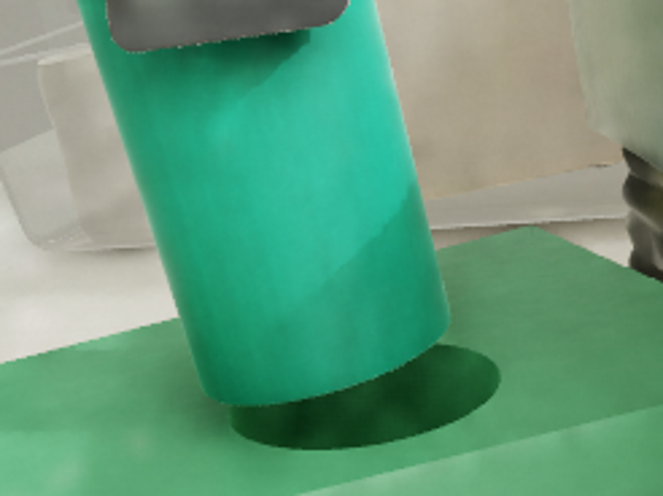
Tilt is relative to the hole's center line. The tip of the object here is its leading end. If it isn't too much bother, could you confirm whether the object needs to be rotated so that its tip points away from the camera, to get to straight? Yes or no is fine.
Yes

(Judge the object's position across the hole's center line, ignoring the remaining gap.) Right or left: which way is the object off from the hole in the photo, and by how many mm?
Left, 3 mm

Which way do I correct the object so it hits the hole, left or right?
right

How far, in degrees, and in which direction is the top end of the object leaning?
7° to the left

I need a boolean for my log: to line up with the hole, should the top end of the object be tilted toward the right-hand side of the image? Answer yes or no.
yes

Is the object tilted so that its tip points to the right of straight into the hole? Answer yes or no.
yes

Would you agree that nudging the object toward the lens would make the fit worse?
No
